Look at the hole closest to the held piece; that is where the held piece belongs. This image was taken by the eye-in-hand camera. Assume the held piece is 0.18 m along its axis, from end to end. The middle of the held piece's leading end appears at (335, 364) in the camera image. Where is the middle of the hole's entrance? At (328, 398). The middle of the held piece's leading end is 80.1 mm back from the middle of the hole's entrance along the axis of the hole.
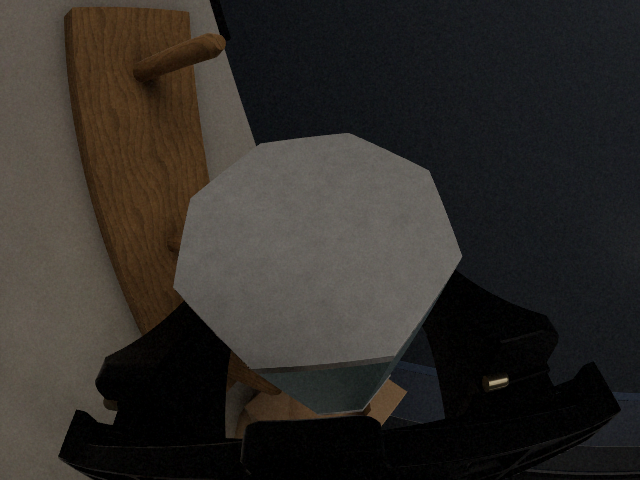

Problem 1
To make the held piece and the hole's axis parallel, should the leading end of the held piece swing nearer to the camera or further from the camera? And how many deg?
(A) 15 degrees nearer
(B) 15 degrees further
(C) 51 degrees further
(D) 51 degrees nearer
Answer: A
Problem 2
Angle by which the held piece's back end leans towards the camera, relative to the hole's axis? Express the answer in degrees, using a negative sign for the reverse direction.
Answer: 15
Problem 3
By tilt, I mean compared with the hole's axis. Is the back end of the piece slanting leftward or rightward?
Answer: It slants leftward.
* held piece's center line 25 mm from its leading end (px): (334, 357)
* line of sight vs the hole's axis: 20 degrees
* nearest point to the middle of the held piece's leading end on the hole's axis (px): (335, 364)
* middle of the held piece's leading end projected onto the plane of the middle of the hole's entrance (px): (329, 398)
